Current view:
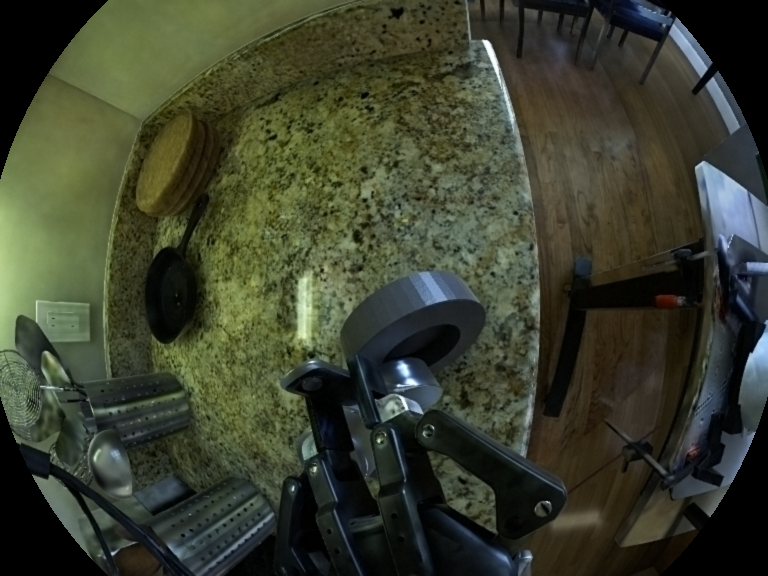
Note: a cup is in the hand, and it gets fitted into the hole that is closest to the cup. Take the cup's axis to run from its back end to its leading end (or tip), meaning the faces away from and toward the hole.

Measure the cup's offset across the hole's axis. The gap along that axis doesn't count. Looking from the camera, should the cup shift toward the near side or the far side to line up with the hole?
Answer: Near side
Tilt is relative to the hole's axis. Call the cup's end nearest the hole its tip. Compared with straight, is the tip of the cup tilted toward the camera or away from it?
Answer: The tip is tilted 3.3° away from the camera.
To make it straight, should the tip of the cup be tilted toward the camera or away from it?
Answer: The tip should be tilted 3.3° toward the camera.
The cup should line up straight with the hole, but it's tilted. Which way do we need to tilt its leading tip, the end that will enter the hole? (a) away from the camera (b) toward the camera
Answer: b
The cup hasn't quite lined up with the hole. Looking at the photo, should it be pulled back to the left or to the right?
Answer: It should be pulled back to the right.
